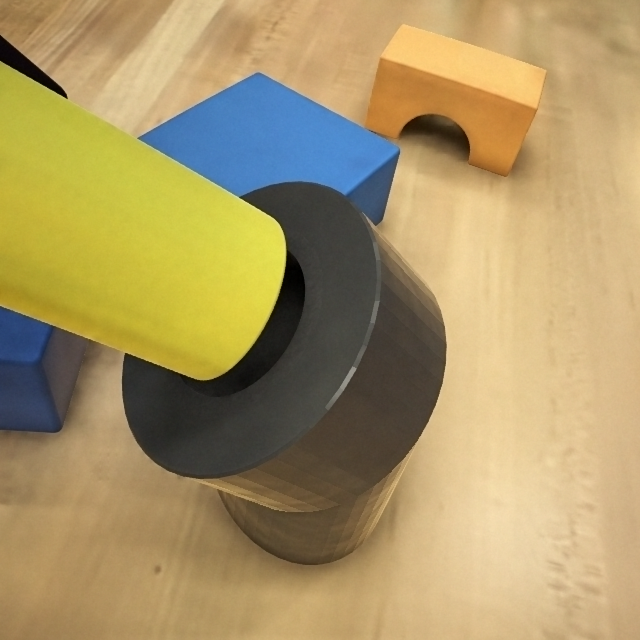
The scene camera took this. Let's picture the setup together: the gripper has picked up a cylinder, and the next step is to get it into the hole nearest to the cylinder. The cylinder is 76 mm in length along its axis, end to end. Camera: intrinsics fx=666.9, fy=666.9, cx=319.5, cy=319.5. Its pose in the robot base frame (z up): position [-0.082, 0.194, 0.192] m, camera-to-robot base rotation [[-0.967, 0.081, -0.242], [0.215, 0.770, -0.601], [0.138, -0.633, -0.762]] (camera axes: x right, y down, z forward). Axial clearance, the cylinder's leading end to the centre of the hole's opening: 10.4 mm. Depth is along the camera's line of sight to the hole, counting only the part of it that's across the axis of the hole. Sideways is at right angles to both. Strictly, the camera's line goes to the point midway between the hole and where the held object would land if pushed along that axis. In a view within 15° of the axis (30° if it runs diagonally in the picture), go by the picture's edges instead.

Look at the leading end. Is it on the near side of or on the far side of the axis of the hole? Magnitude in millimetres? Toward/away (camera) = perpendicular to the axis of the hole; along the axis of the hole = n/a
Near side, 7.1 mm

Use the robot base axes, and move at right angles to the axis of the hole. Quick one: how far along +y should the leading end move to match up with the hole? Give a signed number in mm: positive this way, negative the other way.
-4.2

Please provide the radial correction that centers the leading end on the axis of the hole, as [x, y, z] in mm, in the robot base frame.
[4.9, -4.2, -4.3]

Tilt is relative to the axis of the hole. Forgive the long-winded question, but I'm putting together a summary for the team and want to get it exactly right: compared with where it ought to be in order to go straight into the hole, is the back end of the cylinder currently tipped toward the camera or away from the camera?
Away

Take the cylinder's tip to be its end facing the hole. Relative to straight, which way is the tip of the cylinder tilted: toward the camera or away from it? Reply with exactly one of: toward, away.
toward

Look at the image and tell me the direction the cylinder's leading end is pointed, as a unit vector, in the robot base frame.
[-0.82, 0.10, -0.57]

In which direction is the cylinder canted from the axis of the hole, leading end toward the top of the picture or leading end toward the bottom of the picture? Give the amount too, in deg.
Up, 8°
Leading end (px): [232, 297]
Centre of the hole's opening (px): [236, 316]
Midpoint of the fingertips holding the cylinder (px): [6, 201]
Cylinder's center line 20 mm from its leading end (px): [152, 258]
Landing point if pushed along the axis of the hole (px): [261, 317]
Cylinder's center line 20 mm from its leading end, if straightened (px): [168, 252]
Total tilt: 15°
